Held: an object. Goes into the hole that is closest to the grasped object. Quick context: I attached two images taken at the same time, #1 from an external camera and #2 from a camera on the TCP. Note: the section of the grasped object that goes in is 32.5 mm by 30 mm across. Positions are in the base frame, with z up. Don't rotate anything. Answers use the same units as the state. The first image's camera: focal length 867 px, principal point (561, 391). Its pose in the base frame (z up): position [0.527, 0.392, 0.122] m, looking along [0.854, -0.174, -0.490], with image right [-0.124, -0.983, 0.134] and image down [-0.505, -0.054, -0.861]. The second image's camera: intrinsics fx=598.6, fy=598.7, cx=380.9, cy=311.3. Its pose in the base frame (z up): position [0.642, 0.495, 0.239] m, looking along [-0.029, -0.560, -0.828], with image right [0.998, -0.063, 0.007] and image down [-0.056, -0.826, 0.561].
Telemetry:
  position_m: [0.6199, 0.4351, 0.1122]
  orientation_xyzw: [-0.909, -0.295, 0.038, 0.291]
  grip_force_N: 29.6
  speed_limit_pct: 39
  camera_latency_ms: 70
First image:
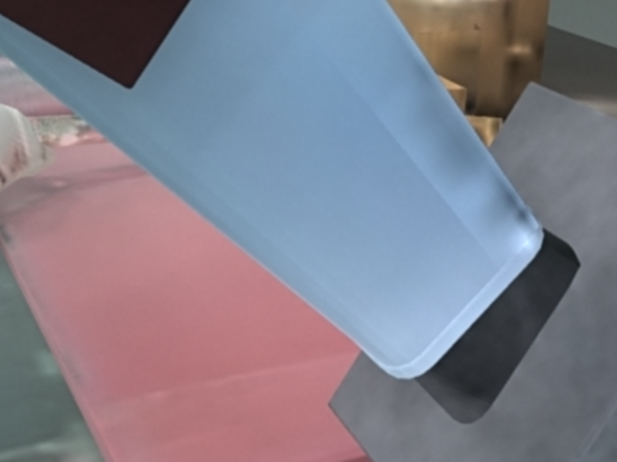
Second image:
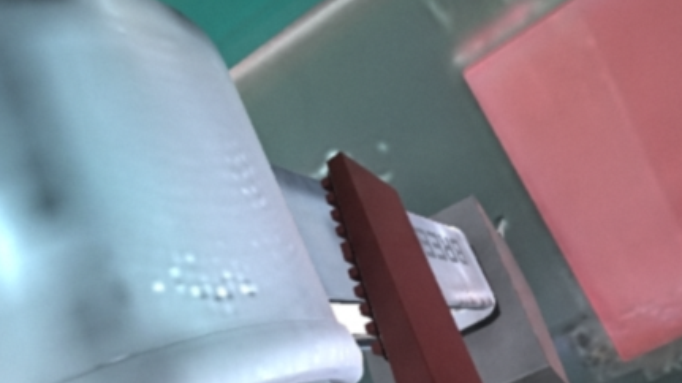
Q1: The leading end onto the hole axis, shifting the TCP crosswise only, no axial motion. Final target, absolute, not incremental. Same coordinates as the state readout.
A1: [0.6180, 0.4350, 0.1109]

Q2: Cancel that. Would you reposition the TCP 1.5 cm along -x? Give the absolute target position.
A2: [0.6049, 0.4351, 0.1122]
